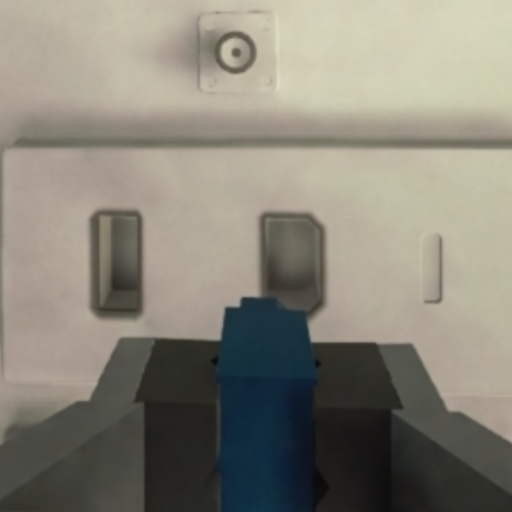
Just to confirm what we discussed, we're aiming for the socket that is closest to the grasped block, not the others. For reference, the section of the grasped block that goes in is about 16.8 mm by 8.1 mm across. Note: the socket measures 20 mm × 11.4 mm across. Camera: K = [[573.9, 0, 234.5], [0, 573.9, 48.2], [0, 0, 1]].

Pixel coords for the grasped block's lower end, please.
[264, 347]
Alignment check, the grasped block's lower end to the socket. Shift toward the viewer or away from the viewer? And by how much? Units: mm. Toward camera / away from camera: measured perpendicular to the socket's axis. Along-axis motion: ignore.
toward, 3.1 mm
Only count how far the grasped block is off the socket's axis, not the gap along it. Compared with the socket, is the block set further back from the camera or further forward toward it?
Further back
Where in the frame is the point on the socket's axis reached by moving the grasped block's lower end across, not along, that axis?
[302, 327]
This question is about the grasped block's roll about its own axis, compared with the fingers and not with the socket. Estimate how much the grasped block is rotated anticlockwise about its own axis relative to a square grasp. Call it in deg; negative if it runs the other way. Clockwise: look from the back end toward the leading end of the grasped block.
0
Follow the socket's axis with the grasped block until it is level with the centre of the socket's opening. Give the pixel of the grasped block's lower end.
[264, 282]
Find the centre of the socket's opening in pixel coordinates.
[293, 266]
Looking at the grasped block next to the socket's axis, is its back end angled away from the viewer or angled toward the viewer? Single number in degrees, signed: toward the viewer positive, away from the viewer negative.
-1
